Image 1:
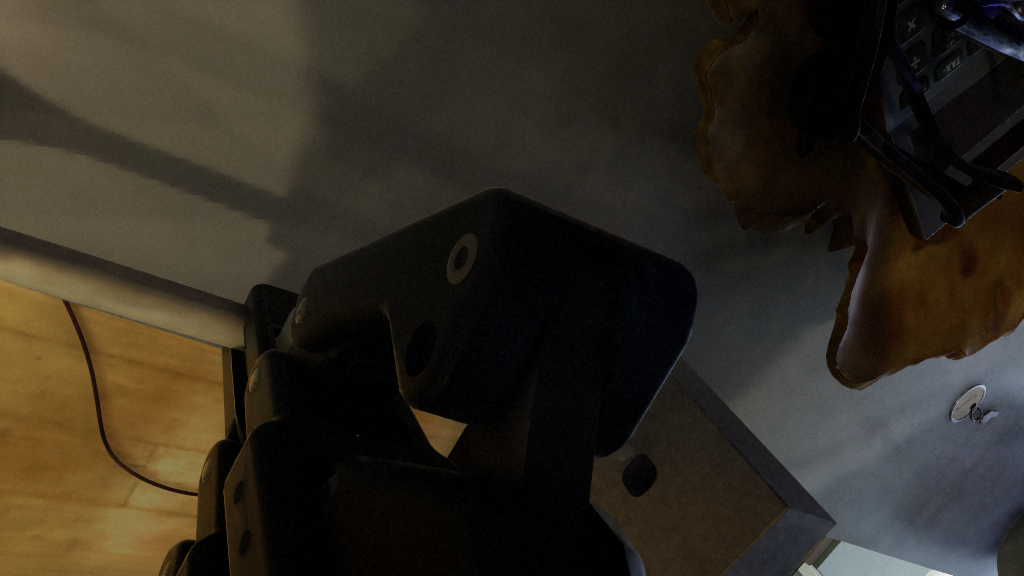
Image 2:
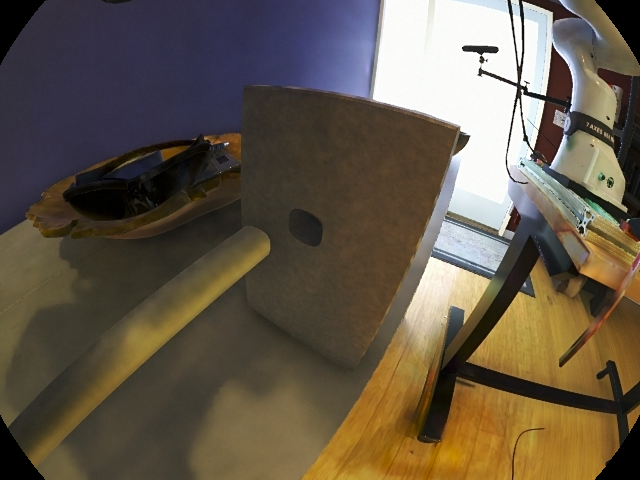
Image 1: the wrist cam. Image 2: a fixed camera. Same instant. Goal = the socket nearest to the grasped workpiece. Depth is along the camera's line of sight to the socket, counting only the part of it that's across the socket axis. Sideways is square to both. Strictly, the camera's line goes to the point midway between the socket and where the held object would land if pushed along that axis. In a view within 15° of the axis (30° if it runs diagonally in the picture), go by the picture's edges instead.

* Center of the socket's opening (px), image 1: (639, 475)
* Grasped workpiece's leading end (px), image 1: (627, 444)
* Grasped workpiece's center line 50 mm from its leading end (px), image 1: (505, 406)
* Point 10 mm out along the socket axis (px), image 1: (620, 469)
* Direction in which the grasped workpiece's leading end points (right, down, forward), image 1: [0.79, 0.34, 0.51]
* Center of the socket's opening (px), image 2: (304, 227)
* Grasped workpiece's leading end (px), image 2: (258, 238)
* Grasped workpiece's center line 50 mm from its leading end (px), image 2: (126, 347)
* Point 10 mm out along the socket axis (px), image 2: (285, 241)
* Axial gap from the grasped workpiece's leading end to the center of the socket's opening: 12.7 mm
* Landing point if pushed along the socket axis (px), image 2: (284, 223)
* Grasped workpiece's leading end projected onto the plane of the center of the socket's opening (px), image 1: (651, 452)
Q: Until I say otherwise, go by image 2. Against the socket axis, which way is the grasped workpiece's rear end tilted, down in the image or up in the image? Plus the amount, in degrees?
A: Down, 5 degrees
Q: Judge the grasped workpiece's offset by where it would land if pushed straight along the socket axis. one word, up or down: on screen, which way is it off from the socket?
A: up
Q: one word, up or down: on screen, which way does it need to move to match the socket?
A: down
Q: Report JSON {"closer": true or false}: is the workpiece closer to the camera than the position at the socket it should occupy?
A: {"closer": false}
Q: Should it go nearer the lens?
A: Yes
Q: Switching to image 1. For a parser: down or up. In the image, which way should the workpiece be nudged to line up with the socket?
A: down
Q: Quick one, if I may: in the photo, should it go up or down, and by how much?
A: Down, 8.2 mm
